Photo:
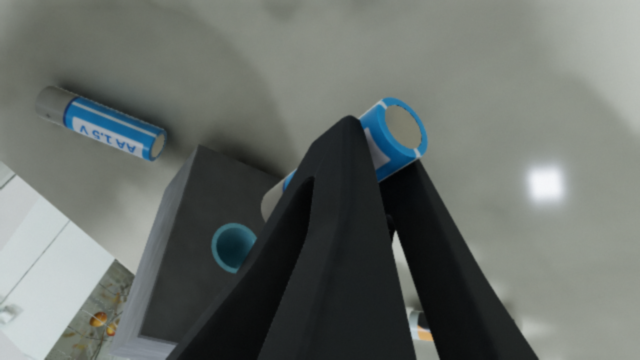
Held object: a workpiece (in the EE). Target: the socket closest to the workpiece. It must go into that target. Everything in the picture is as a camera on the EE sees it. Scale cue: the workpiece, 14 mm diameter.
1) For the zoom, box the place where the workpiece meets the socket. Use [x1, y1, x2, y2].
[130, 70, 420, 360]
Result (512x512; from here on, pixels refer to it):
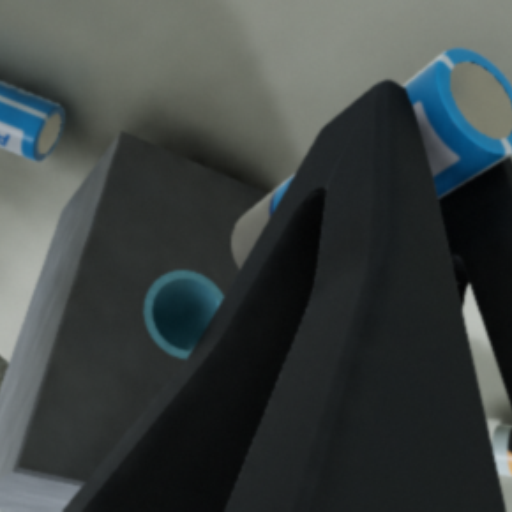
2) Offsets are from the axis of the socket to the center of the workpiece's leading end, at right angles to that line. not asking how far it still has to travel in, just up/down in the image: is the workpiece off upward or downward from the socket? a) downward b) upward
a
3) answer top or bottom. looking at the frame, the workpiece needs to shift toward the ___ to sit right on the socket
top
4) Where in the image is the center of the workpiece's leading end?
(265, 253)
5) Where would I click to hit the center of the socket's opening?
(188, 313)
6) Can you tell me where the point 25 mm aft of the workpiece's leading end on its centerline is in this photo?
(355, 189)
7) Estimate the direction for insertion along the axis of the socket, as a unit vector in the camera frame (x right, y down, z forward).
[-0.56, 0.41, 0.72]
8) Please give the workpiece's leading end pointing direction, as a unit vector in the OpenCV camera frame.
[-0.56, 0.41, 0.72]
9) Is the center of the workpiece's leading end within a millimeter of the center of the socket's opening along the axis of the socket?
No
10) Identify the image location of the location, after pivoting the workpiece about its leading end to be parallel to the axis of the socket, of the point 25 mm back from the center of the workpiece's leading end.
(354, 188)
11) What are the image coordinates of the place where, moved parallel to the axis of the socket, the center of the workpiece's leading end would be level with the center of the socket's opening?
(178, 316)
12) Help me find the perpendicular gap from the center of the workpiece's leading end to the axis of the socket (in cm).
0.22
